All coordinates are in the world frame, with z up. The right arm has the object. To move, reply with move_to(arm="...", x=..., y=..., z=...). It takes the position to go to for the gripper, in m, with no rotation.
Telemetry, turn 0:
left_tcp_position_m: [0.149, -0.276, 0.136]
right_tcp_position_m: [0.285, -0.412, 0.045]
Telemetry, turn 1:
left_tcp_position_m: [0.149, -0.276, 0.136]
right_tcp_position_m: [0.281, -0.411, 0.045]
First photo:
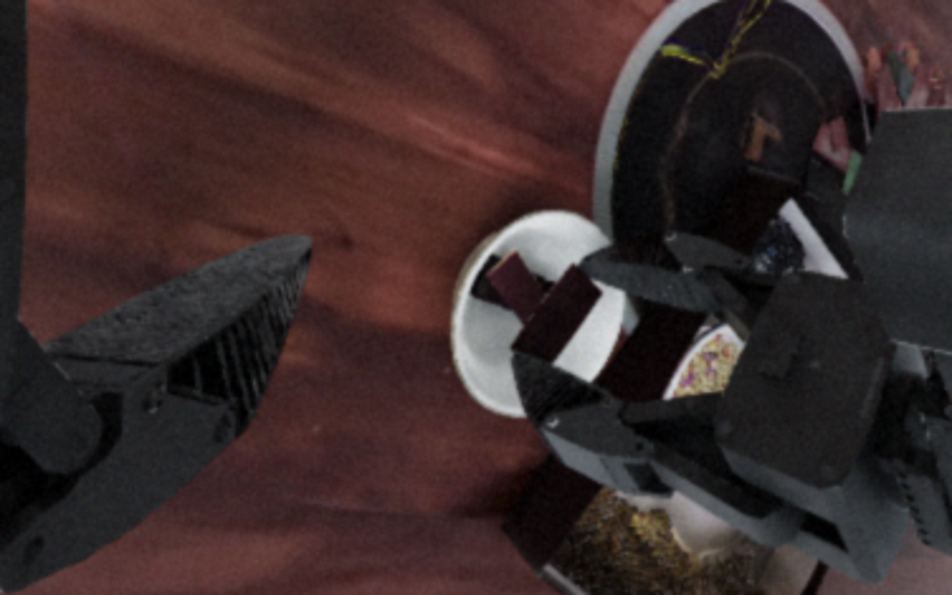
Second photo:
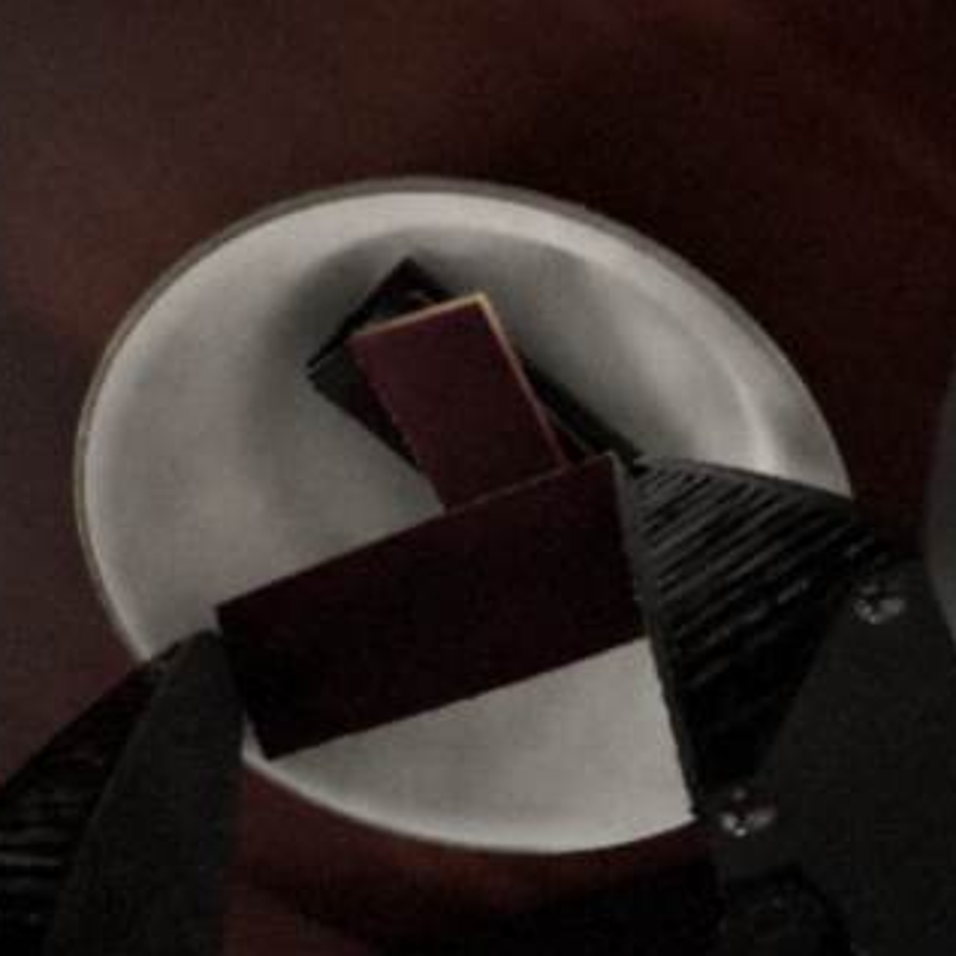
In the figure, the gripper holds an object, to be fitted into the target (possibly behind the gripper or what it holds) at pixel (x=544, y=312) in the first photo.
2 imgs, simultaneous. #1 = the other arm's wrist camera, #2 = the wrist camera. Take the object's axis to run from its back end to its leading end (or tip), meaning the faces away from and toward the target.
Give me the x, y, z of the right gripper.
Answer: [0.281, -0.411, 0.045]
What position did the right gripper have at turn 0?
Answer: [0.285, -0.412, 0.045]
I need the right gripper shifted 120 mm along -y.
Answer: move_to(arm="right", x=0.281, y=-0.531, z=0.045)
